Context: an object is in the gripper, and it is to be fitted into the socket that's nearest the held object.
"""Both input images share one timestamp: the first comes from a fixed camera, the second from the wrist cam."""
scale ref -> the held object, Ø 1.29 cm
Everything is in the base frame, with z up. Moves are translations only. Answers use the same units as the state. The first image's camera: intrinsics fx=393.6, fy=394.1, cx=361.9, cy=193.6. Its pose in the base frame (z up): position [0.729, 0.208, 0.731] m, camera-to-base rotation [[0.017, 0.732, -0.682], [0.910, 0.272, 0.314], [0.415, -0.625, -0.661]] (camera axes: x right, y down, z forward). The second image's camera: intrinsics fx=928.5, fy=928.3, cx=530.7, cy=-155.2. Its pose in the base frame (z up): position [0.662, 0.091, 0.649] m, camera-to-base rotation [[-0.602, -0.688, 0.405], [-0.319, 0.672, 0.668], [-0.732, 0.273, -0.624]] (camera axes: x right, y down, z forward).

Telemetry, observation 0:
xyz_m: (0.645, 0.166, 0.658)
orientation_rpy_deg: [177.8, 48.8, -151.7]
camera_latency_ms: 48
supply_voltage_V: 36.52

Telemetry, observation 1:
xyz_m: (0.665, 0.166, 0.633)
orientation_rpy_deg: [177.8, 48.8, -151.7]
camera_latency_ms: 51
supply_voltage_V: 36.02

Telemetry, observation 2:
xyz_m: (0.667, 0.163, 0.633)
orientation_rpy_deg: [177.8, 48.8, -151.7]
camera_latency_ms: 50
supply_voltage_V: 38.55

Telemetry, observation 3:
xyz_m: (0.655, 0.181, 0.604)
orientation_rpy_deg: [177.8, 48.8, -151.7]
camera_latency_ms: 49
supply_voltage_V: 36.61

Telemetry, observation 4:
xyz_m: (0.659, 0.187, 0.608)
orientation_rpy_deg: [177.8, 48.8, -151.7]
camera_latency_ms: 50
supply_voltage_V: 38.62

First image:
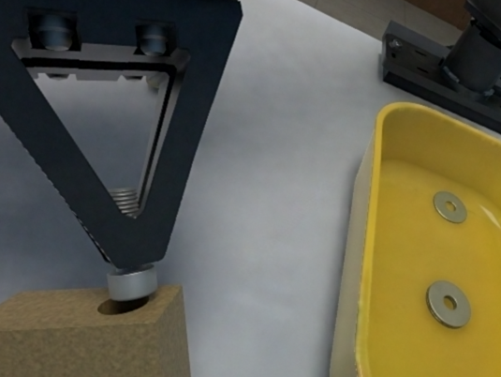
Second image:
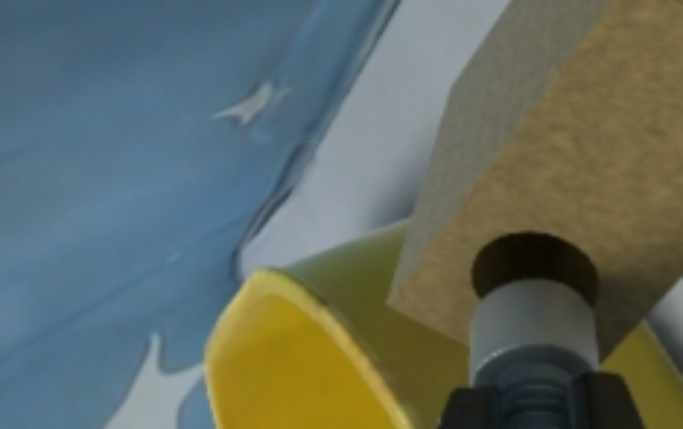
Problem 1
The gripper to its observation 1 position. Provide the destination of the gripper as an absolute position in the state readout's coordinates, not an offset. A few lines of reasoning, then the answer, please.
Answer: Now at (0.659, 0.187, 0.608)
Move by (0.006, -0.021, 0.025)
x: 0.659 + 0.006 = 0.665
y: 0.187 - 0.021 = 0.166
z: 0.608 + 0.025 = 0.633
=> (0.665, 0.166, 0.633)
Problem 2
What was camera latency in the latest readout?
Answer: 50 ms
